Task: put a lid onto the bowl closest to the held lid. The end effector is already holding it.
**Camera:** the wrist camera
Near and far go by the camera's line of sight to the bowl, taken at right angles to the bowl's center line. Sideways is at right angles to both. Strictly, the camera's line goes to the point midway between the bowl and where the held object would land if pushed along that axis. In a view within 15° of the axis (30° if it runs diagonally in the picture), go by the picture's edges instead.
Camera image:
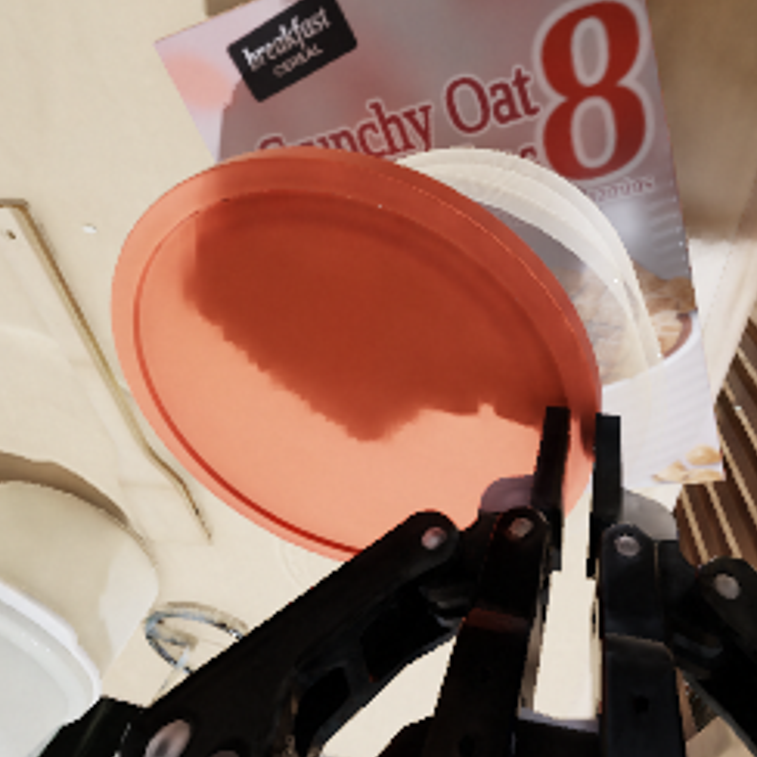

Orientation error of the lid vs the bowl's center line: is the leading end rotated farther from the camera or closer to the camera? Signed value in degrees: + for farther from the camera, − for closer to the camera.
-1
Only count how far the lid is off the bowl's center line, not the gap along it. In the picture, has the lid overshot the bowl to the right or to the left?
It has overshot to the left.
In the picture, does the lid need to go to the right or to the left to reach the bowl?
It needs to go to the right.
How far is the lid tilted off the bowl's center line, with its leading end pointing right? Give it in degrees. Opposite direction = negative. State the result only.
1
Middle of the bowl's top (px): (431, 401)
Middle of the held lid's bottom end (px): (357, 392)
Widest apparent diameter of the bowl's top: 463 px
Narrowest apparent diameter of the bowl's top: 357 px
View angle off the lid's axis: 47°
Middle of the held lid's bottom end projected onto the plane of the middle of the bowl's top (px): (360, 387)
